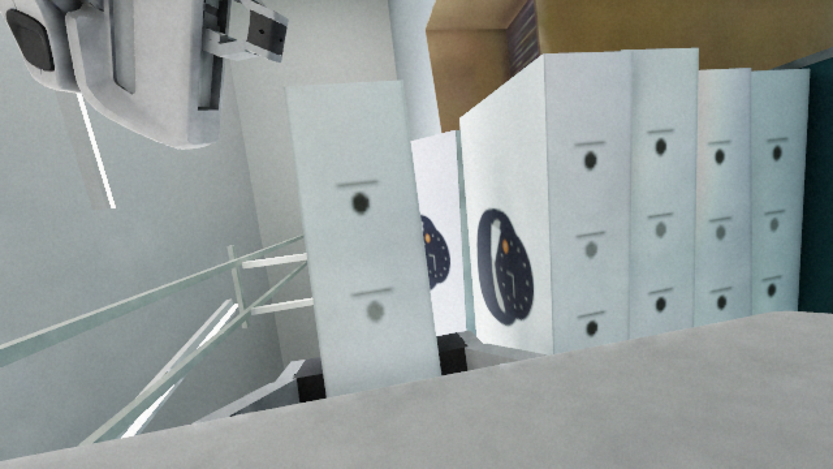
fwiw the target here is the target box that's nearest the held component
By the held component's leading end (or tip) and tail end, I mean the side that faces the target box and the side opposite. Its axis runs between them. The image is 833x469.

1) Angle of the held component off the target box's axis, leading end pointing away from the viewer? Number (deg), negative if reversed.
-1
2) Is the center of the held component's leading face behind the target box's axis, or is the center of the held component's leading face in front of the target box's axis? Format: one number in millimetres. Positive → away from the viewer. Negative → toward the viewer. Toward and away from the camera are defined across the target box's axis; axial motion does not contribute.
-7
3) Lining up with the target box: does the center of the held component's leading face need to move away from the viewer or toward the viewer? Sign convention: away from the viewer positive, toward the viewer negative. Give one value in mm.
7
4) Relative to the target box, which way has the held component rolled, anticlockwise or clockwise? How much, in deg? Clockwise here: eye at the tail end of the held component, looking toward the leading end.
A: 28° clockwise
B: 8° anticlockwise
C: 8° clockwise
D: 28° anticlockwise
B
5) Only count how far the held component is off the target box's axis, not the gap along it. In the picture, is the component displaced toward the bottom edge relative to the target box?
Yes
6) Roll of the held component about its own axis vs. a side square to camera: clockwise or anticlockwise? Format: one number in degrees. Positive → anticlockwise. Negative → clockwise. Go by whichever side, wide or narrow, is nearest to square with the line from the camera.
-17
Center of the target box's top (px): (499, 267)
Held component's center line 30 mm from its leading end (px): (348, 324)
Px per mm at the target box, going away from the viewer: 0.9
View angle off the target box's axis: 66°
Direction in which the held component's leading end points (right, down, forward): [0.98, -0.13, 0.14]
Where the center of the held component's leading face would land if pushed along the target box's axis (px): (512, 295)
